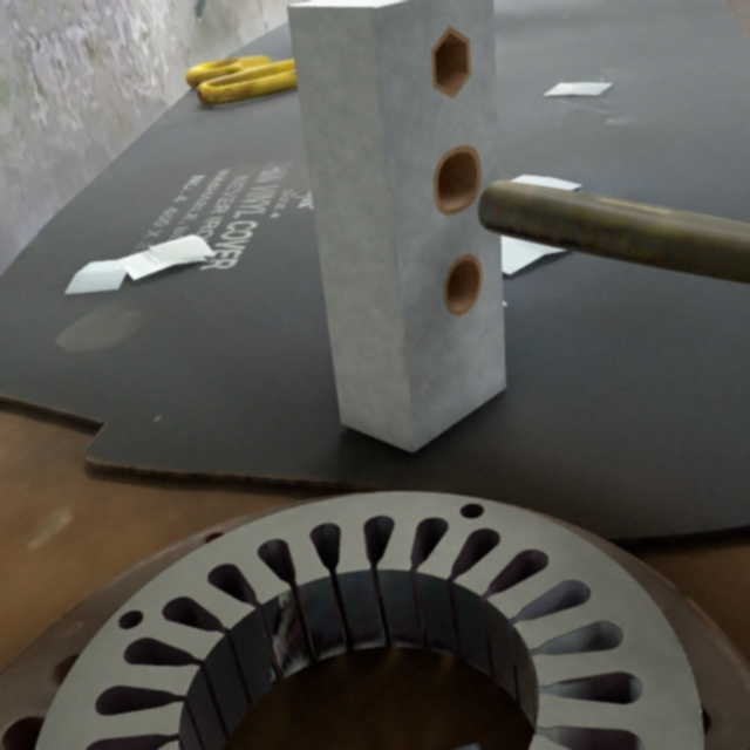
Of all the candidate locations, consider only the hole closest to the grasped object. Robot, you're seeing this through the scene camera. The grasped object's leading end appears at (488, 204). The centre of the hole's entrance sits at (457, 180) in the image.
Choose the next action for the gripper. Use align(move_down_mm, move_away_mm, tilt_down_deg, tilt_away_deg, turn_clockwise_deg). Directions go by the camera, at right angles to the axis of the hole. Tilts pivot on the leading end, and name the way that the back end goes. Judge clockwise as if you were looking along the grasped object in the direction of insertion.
align(-4.1, -3.9, -1, -1, 0)
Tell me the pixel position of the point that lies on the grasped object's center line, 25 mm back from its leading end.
(589, 223)
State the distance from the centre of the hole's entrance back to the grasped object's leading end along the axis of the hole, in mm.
7
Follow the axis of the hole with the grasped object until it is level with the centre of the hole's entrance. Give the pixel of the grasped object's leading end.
(464, 200)
